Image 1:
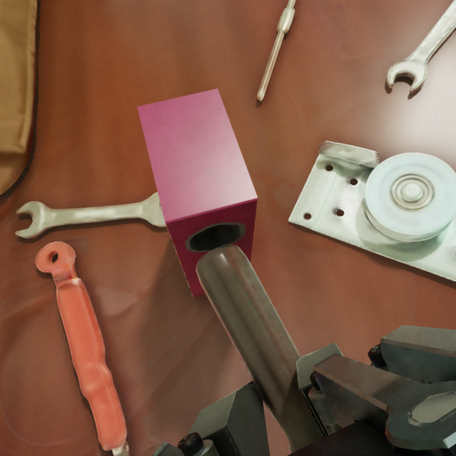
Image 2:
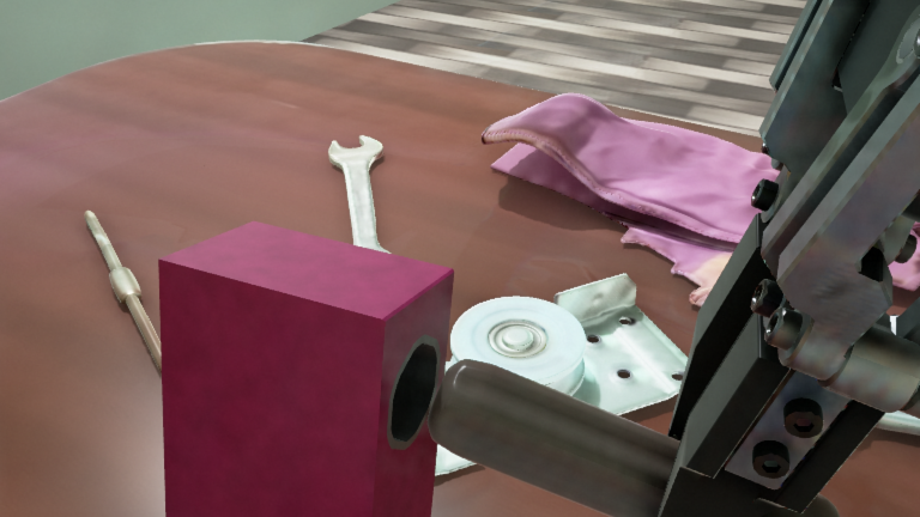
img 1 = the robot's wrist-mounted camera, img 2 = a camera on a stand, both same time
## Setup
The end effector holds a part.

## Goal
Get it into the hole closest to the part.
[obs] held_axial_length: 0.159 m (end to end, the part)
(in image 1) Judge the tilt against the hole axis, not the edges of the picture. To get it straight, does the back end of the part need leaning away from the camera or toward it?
Toward the camera
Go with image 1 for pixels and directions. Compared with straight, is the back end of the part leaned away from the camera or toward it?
Away from the camera
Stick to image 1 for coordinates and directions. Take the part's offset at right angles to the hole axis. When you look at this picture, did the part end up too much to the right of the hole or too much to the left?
left
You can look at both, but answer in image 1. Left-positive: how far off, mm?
2.5 mm
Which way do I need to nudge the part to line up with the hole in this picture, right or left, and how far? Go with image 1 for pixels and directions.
Right, 2.5 mm
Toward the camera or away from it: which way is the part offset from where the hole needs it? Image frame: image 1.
Toward
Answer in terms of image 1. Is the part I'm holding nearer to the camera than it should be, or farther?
It's nearer than it should be.
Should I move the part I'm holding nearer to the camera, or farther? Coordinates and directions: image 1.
I should move it farther.
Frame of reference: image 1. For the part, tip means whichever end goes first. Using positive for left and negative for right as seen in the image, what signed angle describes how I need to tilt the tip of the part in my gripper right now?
-12°
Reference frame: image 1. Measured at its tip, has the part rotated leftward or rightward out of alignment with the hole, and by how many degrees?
Leftward, 12°
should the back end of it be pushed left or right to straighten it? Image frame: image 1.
left
